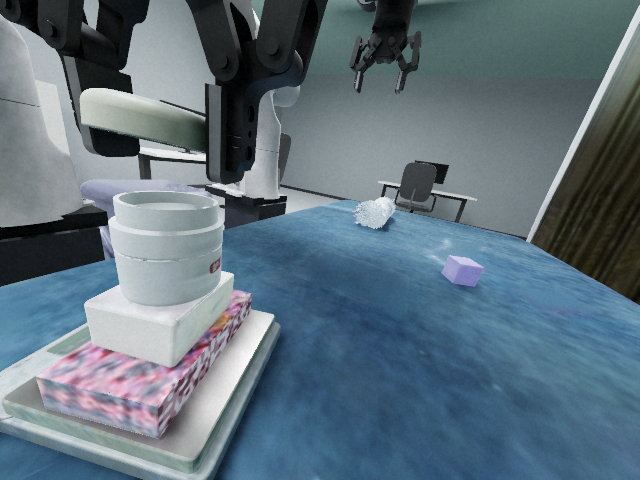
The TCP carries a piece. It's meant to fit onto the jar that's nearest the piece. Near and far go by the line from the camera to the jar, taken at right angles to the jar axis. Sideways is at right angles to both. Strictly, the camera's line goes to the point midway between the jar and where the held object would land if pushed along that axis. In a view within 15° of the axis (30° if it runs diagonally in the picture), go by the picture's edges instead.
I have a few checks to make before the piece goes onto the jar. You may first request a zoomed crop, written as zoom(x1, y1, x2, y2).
zoom(40, 40, 290, 290)
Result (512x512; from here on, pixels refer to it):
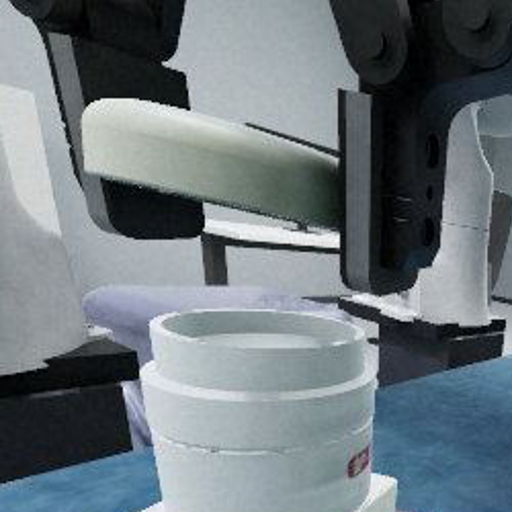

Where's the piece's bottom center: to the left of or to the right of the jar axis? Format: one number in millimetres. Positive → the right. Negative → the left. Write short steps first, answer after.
Bottom at [259, 213], jar at [268, 326]
Gap along the axis ≈ 26.2 mm
Pushed straight on, it lands at [266, 325]
Its miss has a component of 2.0 px to the left
Scale that way ≈ 4.81 px/mm
Offset = 2.0 / 4.81 = 0.4 mm
Answer: -0.4

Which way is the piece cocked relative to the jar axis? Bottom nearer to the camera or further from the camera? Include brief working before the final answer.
If it were straight, the piece would be seen about 89° from end-on
It's seen about 91° from end-on
Its top leans 91 - 89 = 2° further from the camera, so its bottom points nearer to the camera
Answer: nearer

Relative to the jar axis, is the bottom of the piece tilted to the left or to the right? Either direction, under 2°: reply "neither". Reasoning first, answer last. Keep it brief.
Bottom at [259, 213]
10 mm back along its center line: [261, 167]
If it were straight, that would be at [256, 165]
The difference has a component of 4.5 px to the right
At about 5.5 px/mm, that's 4.5 / 5.5 = 0.8 mm
Its top leans asin(0.8 / 10) = 5° that way, so its bottom points to the left
Answer: left
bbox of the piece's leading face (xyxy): [84, 173, 387, 242]
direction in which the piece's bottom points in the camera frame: [-0.21, 0.95, 0.25]
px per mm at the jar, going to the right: 4.8
